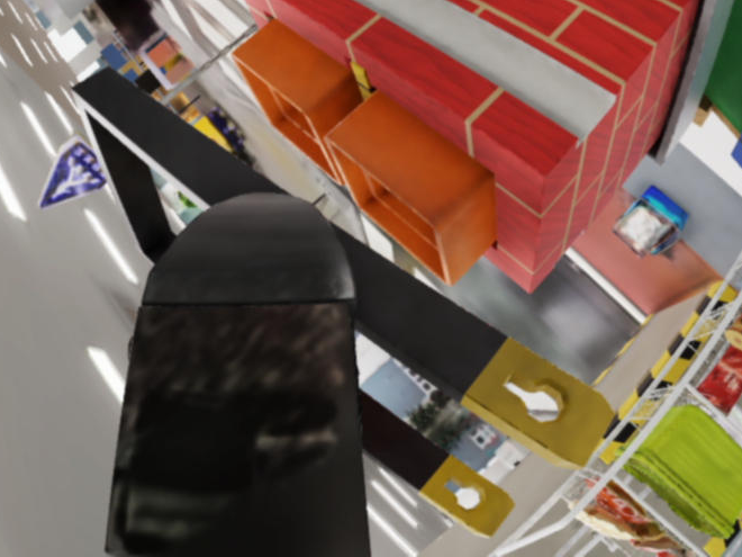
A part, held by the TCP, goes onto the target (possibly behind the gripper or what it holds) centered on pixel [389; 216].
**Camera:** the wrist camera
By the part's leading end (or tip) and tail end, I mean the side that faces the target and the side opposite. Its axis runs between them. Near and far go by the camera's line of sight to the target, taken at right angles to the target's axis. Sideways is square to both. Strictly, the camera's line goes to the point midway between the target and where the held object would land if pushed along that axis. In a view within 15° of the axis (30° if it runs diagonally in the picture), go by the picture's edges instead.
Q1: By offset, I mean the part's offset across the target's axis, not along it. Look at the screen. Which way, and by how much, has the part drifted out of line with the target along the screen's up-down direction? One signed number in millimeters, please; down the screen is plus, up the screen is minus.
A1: -1 mm

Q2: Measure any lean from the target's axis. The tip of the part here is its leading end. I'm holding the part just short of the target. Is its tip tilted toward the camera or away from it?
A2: Away from the camera.
